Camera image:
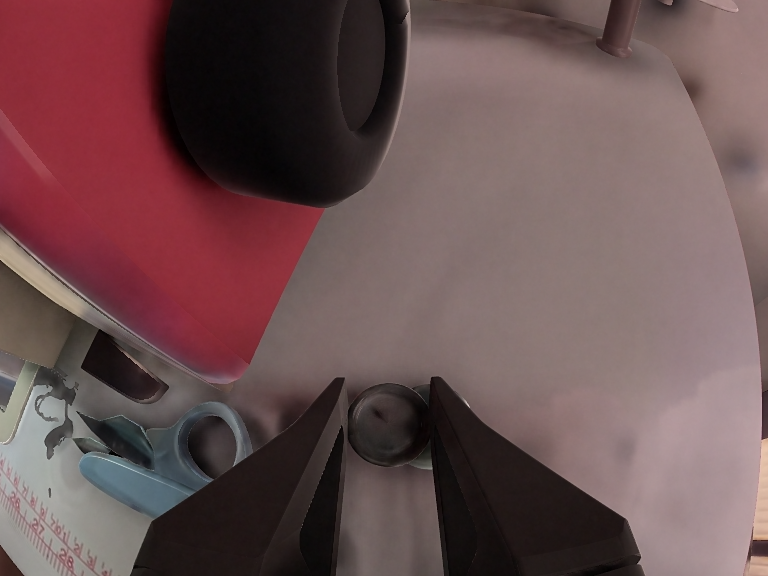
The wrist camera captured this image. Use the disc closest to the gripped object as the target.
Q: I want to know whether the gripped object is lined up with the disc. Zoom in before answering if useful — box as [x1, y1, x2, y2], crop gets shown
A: [240, 276, 540, 576]
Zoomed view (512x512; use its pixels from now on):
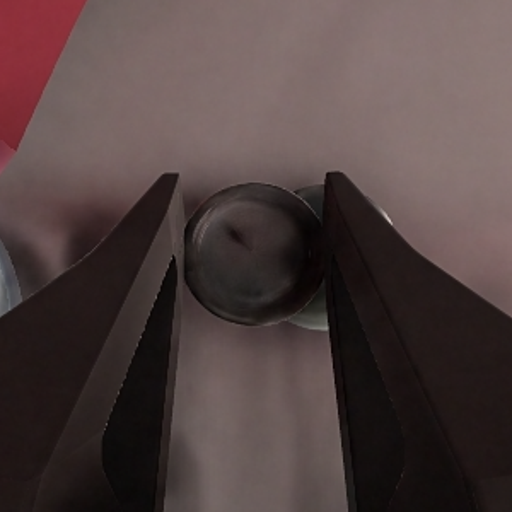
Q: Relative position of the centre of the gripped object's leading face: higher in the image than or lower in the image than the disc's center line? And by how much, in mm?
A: Lower, 1.0 mm
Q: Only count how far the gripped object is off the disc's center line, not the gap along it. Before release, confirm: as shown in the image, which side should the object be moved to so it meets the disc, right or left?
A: Right
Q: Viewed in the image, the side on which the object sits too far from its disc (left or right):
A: Left
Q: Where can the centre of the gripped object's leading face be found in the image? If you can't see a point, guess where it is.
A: (254, 254)
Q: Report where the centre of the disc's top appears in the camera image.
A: (325, 255)
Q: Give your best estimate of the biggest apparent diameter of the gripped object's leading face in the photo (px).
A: 146 px
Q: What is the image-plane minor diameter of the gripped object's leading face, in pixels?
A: 140 px
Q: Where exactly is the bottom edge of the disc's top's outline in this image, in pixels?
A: (327, 329)
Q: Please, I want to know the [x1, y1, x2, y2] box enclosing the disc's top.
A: [250, 183, 399, 328]
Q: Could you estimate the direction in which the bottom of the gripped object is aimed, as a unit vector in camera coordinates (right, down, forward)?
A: [0.02, 0.48, 0.87]
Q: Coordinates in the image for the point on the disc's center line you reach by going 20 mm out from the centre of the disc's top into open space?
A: (328, 237)
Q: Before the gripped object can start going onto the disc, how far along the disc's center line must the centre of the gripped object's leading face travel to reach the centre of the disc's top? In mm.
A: Can't tell exactly from nearly end-on: roughly 3 to 17 mm. A look from the side would help.
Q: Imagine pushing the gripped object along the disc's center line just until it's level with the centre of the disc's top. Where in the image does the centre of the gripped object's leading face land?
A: (257, 262)
